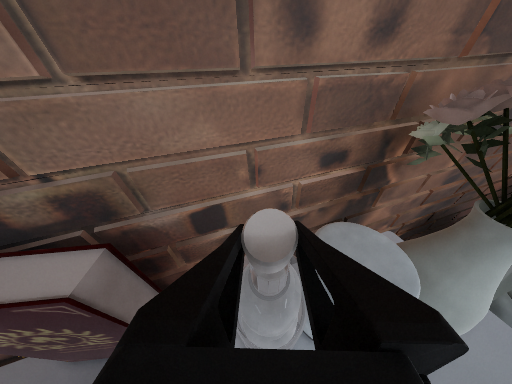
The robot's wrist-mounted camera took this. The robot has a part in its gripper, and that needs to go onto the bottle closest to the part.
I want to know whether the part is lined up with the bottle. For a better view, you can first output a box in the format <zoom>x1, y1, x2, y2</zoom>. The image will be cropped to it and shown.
<zoom>220, 180, 340, 300</zoom>
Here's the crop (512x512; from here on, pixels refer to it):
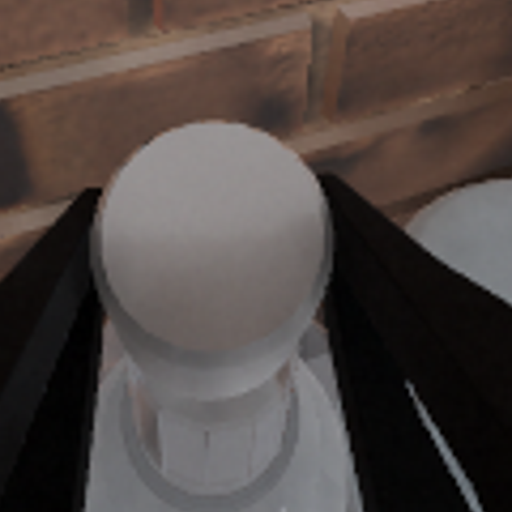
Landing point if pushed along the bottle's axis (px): [208, 307]
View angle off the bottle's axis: 28°
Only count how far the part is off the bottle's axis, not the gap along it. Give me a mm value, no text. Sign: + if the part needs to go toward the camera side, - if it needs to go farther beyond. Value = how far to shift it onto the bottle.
6.0
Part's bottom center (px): [209, 283]
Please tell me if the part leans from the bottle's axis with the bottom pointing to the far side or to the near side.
Far side
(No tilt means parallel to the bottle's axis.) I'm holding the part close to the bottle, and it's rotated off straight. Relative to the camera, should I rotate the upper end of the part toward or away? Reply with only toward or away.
away
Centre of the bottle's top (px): [209, 338]
